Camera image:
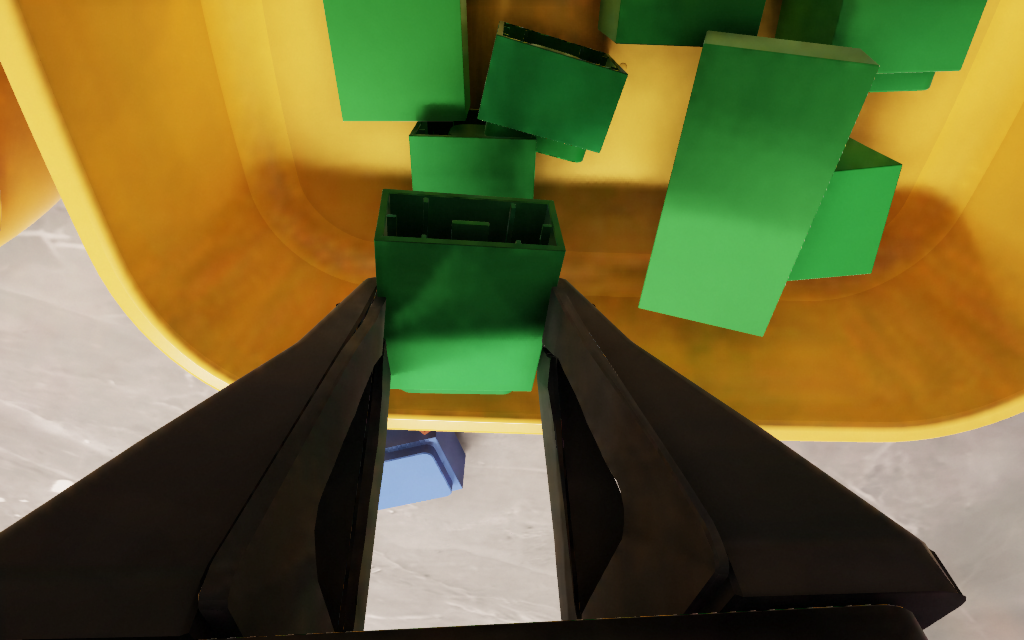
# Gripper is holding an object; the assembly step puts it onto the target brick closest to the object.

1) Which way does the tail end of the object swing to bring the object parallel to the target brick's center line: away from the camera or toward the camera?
toward

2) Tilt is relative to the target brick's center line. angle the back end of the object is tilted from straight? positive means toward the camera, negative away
-10°

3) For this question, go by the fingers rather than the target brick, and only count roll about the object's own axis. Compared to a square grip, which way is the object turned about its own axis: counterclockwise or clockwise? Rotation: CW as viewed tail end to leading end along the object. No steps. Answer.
clockwise

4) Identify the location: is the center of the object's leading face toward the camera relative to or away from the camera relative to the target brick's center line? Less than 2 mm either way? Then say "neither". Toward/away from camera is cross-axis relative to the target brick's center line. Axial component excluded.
neither

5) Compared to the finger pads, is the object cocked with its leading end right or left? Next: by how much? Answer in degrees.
0 degrees

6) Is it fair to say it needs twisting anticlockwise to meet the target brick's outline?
Yes

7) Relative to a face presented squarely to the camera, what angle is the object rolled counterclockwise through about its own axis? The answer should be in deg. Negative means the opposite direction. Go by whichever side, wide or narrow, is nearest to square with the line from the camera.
-5

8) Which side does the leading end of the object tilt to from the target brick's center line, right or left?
left

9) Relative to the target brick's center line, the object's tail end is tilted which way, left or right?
right

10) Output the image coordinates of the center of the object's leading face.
[463, 273]

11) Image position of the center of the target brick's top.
[473, 210]

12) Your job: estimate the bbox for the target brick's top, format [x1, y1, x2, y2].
[407, 134, 537, 276]

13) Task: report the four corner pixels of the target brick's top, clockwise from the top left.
[407, 134], [537, 138], [530, 276], [417, 273]

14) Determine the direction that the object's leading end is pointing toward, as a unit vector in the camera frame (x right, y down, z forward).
[-0.08, -0.70, 0.71]

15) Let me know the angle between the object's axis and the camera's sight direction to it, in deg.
40 degrees

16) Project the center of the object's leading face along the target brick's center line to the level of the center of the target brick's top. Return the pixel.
[473, 208]

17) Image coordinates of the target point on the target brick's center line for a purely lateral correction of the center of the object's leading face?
[462, 276]
